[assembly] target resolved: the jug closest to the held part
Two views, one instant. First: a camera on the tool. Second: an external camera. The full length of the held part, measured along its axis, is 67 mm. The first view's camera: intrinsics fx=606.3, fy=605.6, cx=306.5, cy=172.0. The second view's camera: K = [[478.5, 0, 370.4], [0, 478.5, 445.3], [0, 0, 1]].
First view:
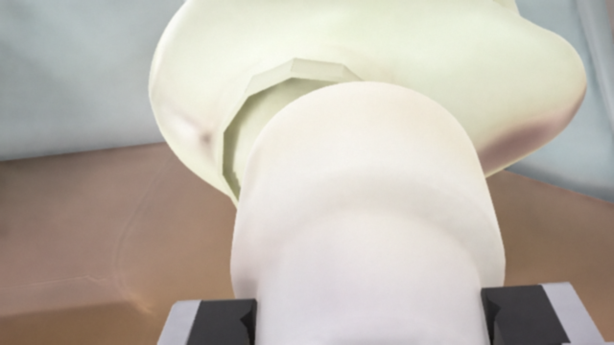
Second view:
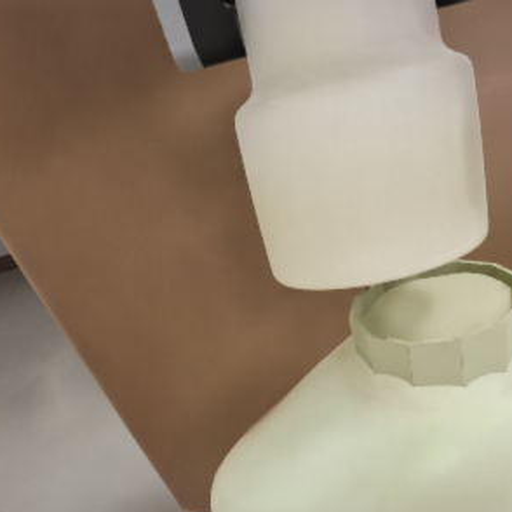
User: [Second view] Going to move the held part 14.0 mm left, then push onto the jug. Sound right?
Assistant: Not yet. That move goes the wrong way. Tilt the held part's back end 6 deg to the near side, pivoting on its leading end. Shift the held part 14.0 mm right. Then push it straight on.
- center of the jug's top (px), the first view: (308,162)
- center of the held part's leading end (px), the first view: (360,186)
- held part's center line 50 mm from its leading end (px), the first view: (369,336)
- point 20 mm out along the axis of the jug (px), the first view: (303,196)
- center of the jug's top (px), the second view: (435,297)
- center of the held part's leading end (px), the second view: (378,252)
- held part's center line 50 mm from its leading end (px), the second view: (335,8)
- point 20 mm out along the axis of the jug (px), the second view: (428,225)
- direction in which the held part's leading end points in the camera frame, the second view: [0.19, 0.80, 0.57]
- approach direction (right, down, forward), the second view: [0.18, 0.73, 0.66]
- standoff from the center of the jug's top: 15.6 mm
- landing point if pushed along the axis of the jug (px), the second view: (387,305)
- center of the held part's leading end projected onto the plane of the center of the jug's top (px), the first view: (359,161)
